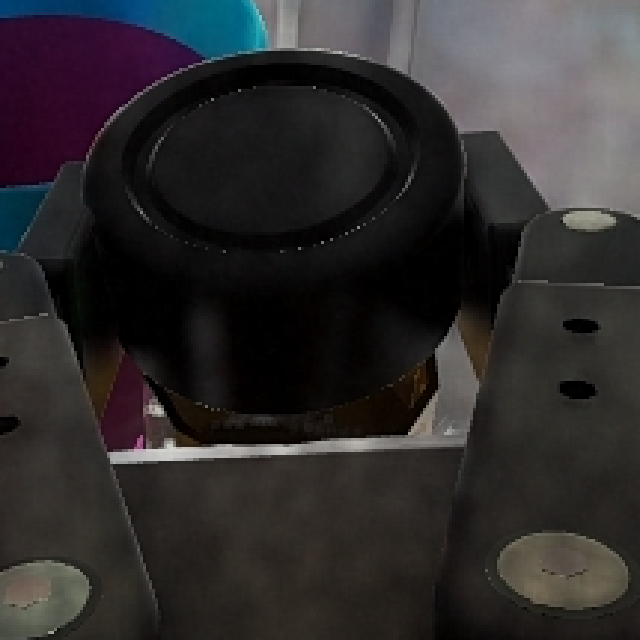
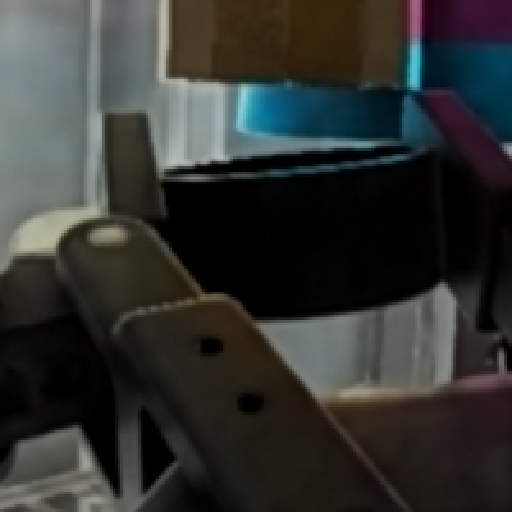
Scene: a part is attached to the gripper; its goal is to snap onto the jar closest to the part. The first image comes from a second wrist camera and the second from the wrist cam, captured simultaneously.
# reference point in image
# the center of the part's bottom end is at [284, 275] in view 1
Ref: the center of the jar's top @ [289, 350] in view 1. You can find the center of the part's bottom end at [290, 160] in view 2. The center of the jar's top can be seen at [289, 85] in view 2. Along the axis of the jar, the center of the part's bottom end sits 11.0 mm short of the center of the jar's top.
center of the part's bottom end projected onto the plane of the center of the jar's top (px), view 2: [293, 85]
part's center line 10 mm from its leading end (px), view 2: [296, 228]

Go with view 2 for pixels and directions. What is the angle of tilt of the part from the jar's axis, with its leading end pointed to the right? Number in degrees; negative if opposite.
-7

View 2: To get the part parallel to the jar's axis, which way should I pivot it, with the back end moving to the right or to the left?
left
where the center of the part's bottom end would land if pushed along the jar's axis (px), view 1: [281, 338]
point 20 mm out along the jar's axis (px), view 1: [296, 230]

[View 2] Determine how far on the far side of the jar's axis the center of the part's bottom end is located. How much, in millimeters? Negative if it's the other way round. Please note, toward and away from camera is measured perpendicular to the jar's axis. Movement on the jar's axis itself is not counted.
2
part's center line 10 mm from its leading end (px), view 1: [277, 215]
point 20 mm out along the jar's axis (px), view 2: [284, 223]
